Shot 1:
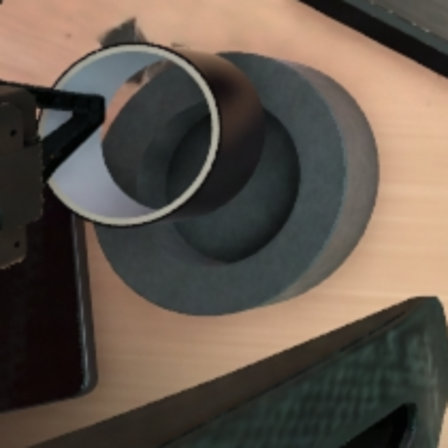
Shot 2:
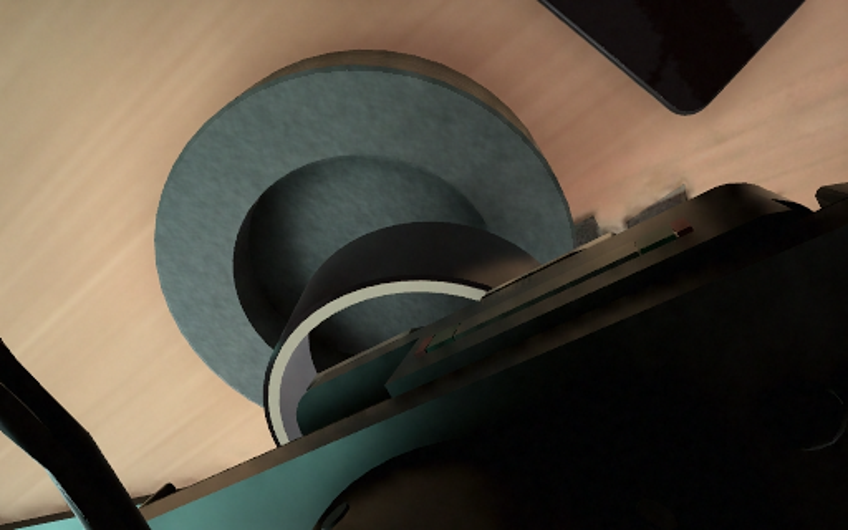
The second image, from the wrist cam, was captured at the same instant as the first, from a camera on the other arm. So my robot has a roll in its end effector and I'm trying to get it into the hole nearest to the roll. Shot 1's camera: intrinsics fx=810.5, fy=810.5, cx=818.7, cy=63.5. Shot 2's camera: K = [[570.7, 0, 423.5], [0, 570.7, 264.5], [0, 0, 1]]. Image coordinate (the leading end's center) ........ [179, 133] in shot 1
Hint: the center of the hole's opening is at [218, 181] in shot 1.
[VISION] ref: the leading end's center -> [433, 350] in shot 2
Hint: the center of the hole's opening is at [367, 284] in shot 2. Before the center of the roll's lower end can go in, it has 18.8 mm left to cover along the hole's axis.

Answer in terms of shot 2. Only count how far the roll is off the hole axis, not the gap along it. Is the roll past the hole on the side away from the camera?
Yes
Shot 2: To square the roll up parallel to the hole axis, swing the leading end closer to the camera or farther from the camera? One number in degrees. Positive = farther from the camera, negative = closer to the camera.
0
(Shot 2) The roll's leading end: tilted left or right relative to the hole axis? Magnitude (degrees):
4° right
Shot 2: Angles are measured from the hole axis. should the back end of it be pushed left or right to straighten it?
right
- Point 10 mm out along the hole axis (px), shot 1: [202, 181]
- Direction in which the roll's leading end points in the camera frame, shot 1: [-0.01, 0.08, 1.00]
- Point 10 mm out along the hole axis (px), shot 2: [364, 300]
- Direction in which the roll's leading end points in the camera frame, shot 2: [0.07, -0.47, 0.88]
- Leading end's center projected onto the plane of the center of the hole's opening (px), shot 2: [433, 316]
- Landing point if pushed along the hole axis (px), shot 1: [208, 135]
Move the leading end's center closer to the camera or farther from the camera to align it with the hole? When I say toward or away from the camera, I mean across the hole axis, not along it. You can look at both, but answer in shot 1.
Closer
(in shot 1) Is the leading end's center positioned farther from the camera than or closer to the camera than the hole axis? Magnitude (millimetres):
8 mm farther
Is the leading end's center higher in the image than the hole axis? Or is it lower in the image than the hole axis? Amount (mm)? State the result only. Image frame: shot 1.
23 mm higher
